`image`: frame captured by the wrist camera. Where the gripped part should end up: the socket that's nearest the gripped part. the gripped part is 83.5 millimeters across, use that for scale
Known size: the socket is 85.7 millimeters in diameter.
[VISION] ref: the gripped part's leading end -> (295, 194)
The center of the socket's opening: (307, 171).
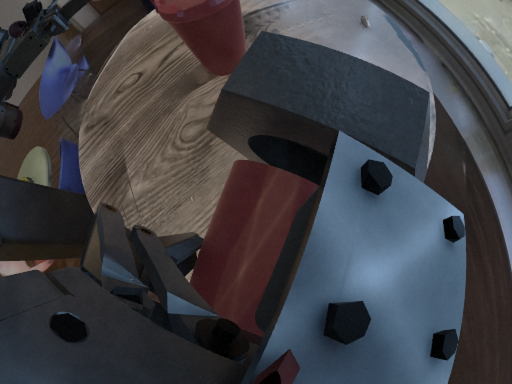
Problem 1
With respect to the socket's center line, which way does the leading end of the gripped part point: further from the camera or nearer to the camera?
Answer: Further
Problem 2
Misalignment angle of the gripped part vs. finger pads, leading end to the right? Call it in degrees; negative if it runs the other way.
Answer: 0
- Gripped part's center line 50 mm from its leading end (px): (260, 270)
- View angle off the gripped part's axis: 79 degrees
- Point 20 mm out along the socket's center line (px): (294, 199)
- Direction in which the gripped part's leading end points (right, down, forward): [0.43, -0.89, 0.13]
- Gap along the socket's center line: 17.8 mm
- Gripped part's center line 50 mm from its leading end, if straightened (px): (259, 268)
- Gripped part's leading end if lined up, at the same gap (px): (295, 196)
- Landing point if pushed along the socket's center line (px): (307, 168)
